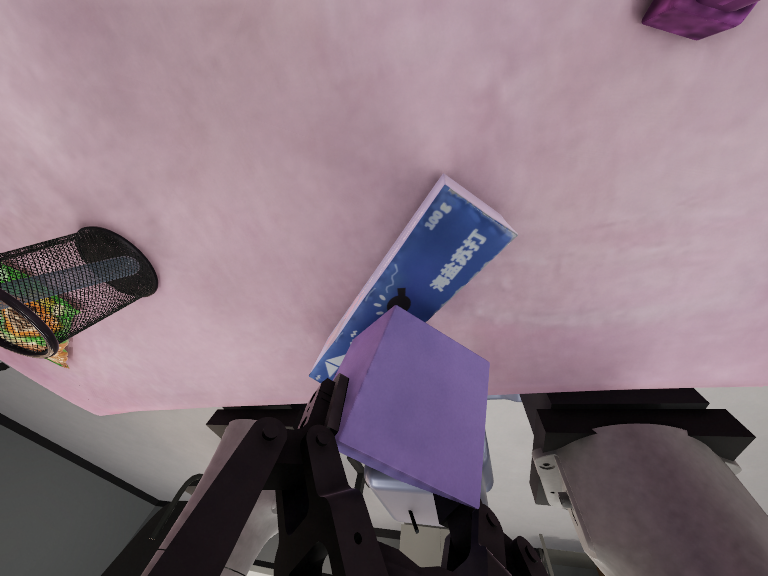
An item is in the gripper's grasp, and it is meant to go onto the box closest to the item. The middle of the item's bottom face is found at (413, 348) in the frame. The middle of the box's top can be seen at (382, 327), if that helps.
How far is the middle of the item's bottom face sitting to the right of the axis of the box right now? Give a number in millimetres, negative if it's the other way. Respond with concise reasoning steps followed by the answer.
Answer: Leading end at (413, 348), box at (382, 327)
Gap along the axis ≈ 16.2 mm
Pushed straight on, it lands at (414, 332)
Its miss has a component of 32.7 px to the right
Scale that way ≈ 1.33 px/mm
Offset = 32.7 / 1.33 = 24.6 mm
So: +24.6
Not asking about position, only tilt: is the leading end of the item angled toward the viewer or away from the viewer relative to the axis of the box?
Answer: toward
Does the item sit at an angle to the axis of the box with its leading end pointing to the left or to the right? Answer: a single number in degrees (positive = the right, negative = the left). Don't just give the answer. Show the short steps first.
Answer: Leading end at (413, 348)
50 mm back along its center line: (390, 425)
If it were straight, that would be at (407, 420)
The difference has a component of 15.6 px to the left
At about 1.86 px/mm, that's 15.6 / 1.86 = 8.4 mm
Its rear end leans asin(8.4 / 50) = 10° that way, so its leading end points to the right
So: +10
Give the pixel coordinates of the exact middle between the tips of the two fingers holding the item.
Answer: (389, 415)
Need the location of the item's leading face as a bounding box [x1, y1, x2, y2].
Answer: [353, 302, 490, 379]
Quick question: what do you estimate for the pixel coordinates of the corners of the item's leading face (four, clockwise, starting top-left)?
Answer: (353, 338), (396, 302), (490, 361), (423, 379)
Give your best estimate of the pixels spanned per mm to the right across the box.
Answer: 1.3
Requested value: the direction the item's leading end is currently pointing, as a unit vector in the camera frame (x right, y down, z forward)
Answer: [0.34, -0.72, 0.61]
